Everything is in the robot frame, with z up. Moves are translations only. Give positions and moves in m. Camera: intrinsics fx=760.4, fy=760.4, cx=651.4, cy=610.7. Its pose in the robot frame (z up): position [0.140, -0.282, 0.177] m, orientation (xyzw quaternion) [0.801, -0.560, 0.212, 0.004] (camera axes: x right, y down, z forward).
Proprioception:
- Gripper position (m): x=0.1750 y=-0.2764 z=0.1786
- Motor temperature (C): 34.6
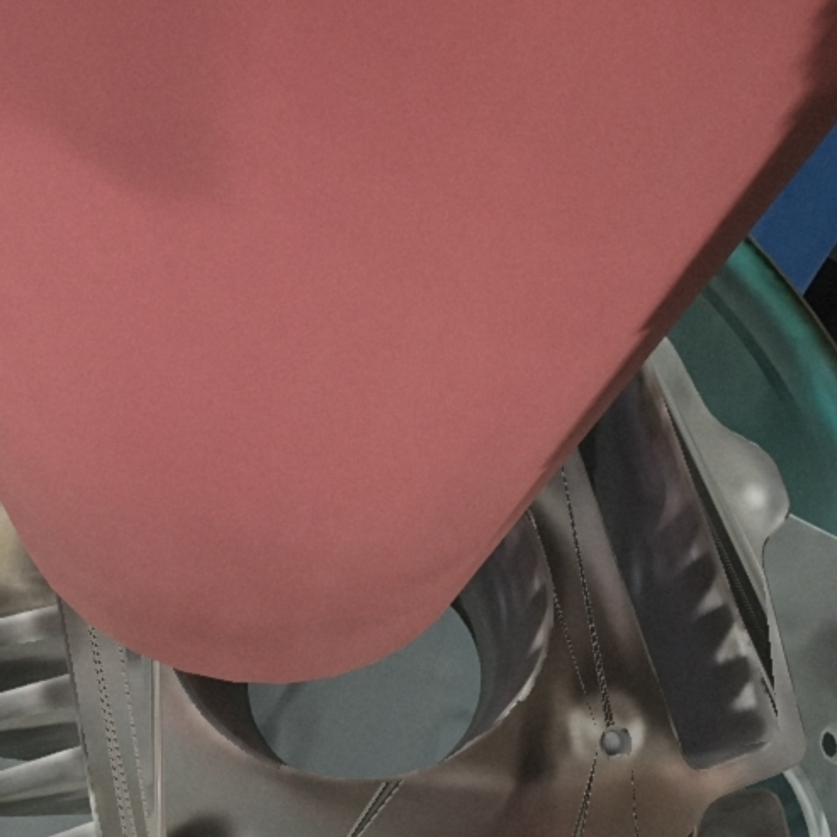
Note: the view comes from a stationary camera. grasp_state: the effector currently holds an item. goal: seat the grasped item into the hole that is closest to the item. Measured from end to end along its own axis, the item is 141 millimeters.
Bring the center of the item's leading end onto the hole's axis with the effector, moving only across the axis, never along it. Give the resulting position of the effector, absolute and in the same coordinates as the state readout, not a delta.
x=0.1710 y=-0.2893 z=0.1786

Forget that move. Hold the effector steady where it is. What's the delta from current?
x=0.0000 y=0.0000 z=0.0000

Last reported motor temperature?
34.6 C
